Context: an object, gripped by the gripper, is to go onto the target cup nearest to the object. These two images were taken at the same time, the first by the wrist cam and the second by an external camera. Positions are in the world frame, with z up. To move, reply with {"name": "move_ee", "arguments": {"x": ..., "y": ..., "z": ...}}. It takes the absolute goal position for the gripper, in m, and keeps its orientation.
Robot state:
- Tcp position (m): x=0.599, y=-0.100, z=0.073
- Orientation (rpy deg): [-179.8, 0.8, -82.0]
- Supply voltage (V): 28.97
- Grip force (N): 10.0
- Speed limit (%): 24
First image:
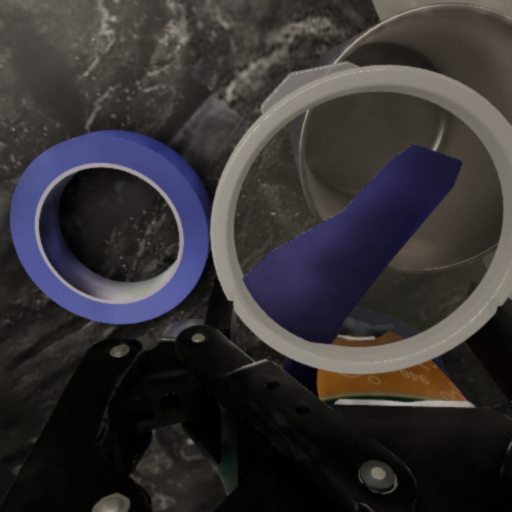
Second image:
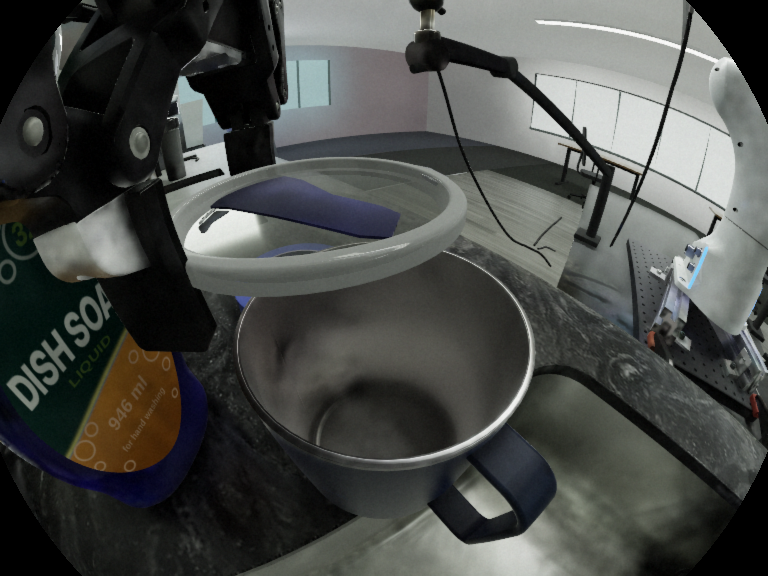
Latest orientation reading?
[-179.8, 0.8, -82.0]
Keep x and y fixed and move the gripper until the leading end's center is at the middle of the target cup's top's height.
{"name": "move_ee", "arguments": {"x": 0.599, "y": -0.100, "z": 0.050}}
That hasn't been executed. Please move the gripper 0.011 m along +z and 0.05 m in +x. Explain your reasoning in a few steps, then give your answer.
Now at x=0.599, y=-0.100, z=0.073
Move by x=0.050, y=0.000, z=0.011
x: 0.599 + 0.050 = 0.649
y: -0.100 + 0.000 = -0.100
z: 0.073 + 0.011 = 0.084
Answer: {"name": "move_ee", "arguments": {"x": 0.649, "y": -0.100, "z": 0.084}}
